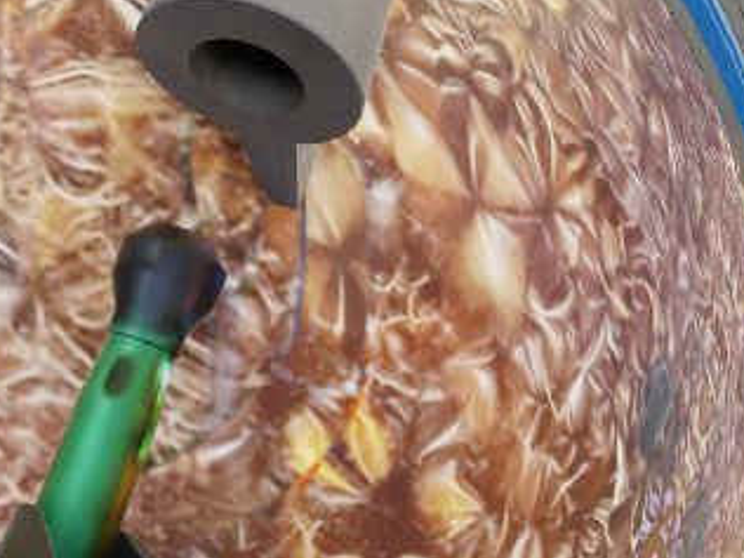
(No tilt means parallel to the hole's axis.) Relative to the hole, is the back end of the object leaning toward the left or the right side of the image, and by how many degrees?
Toward the right side, 2 degrees
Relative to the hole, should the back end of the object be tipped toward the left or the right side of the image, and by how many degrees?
Toward the left side, 2 degrees
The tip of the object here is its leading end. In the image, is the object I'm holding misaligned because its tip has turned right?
No
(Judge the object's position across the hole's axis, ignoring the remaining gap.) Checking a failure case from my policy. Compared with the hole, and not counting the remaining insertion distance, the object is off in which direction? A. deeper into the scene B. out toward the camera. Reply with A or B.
A
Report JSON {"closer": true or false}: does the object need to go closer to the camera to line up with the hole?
{"closer": true}
